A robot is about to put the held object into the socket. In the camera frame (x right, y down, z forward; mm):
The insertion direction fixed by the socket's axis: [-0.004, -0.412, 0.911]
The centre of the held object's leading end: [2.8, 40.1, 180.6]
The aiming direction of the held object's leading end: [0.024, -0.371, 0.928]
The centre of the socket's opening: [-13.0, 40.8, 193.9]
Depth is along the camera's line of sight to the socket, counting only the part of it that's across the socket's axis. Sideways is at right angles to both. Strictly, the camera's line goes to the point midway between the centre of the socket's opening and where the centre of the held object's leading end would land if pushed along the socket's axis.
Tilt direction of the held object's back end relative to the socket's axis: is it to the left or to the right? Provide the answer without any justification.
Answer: left
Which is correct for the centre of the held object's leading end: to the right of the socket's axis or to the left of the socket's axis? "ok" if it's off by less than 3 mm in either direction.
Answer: right
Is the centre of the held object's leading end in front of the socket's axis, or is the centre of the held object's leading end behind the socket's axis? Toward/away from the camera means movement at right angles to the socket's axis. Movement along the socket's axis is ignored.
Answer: in front
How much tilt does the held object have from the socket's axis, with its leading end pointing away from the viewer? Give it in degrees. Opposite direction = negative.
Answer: 2
